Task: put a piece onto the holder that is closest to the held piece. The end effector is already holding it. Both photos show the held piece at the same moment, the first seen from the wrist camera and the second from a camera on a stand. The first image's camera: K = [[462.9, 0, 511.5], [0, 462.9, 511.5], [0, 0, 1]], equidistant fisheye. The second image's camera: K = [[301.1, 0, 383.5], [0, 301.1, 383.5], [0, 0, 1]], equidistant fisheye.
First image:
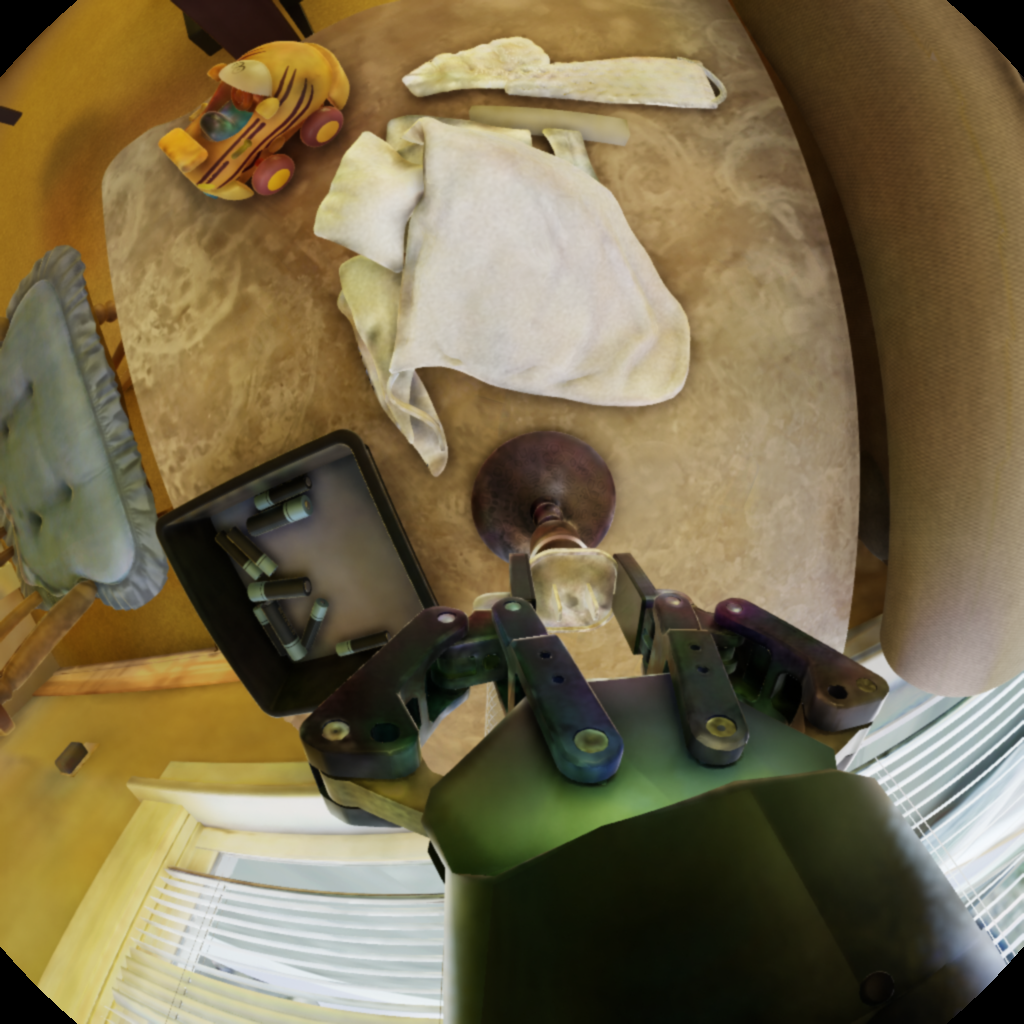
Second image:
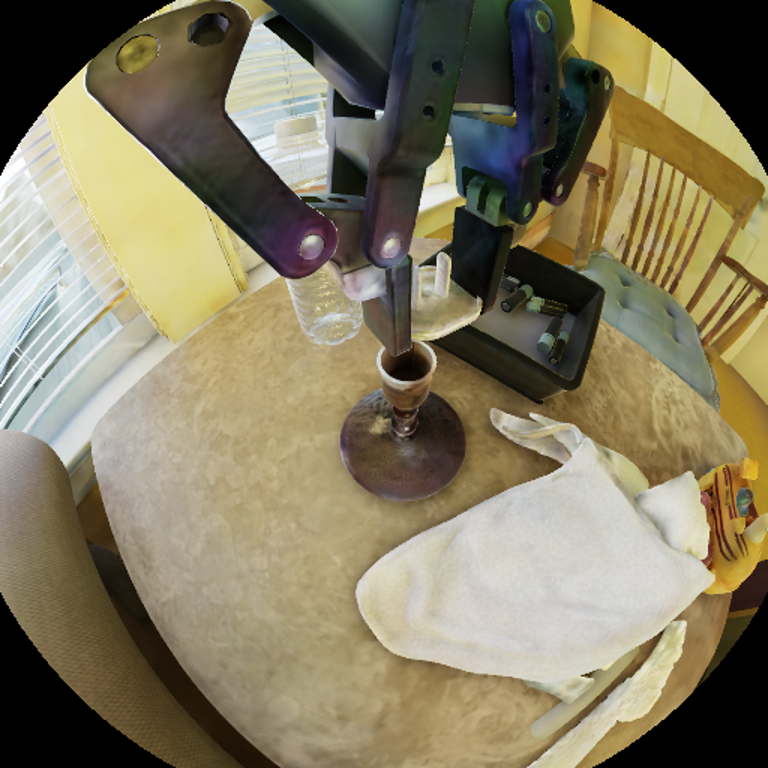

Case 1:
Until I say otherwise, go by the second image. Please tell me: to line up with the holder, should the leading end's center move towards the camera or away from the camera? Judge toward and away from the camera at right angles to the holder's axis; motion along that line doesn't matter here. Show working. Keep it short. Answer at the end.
The second image: leading end at [427, 302], holder at [406, 359]
The first image: leading end at [569, 589], holder at [560, 564]
Let g be the gap along the axis, d the offset away from the second image's camera, and s the offset to the right in the second image
s ≈ 7.2 mm
In the second image it looks 21.8 mm out along the axis: 0.64 g + 0.77 d - 0.03 s = 21.8
In the first image it looks 1.0 mm across the axis (right is positive): -0.81 d - 0.58 s = 1.0
Solving: g = 42.1 mm, d = -6.4 mm
=> Away

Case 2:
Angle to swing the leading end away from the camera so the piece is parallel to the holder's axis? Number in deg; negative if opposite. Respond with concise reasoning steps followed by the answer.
If it were straight, the piece would be seen about 51° from end-on
It's seen about 50° from end-on
Its tail end leans 51 - 50 = 1° towards the camera, so its leading end points away from the camera
=> -1

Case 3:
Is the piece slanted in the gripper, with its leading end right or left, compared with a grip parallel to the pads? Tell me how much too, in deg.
0°
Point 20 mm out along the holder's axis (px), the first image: [565, 584]
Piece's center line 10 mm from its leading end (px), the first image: [574, 602]
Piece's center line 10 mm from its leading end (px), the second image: [429, 280]
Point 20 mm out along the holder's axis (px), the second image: [408, 330]
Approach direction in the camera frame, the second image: [0.03, 0.57, 0.82]
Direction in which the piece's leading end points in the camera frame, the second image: [0.05, 0.56, 0.83]
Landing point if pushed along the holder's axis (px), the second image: [420, 371]
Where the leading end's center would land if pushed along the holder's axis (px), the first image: [557, 545]
